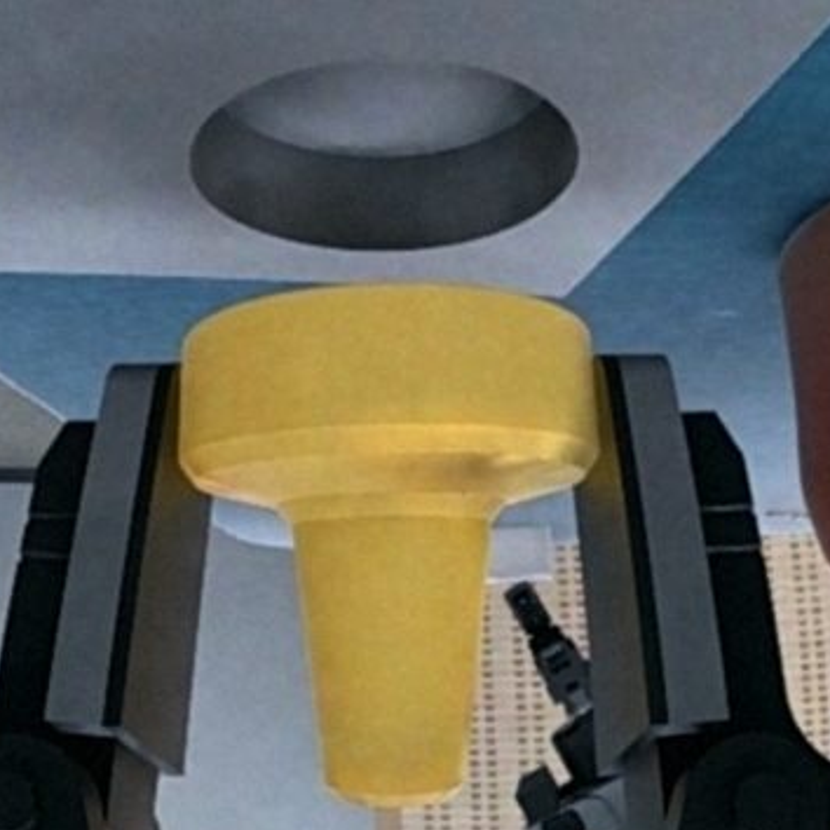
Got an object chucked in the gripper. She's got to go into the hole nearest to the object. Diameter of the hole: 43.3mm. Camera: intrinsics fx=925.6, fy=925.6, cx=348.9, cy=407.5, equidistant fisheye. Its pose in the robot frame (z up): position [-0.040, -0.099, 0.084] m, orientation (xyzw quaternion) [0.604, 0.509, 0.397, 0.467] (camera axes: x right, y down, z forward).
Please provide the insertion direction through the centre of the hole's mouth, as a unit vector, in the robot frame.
[0.00, 0.00, -1.00]

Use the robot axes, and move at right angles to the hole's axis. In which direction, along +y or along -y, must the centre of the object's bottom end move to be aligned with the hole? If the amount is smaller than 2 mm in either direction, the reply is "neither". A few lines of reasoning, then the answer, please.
Move right ≈ 0.2 mm, along [0.12, 0.99, 0.00]
Move to the far side ≈ -0.2 mm, along [0.99, -0.12, 0.00]
y: 0.2 × 0.99 + -0.2 × -0.12 = 0.2 mm
Final answer: neither

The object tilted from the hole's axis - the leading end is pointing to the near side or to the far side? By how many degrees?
near side, 3°

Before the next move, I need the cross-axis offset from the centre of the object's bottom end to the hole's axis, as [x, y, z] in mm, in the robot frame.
[-0.2, 0.2, 0.0]

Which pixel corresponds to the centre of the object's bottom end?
(387, 346)

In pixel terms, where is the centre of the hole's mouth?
(385, 172)

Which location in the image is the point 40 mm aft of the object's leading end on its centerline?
(392, 741)

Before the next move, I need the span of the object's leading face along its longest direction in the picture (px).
406 px

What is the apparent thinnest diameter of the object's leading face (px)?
109 px

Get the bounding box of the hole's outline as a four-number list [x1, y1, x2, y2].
[189, 58, 578, 251]

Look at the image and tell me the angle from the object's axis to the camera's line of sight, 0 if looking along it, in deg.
75°

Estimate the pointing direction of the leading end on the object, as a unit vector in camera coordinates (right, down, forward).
[-0.01, -0.98, 0.19]

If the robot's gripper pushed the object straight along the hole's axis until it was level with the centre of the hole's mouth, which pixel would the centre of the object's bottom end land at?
(384, 173)

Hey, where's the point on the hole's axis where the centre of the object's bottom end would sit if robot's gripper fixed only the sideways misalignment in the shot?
(389, 346)

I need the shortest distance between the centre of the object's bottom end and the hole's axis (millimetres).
0.3 mm

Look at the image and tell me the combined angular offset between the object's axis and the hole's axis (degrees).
3°
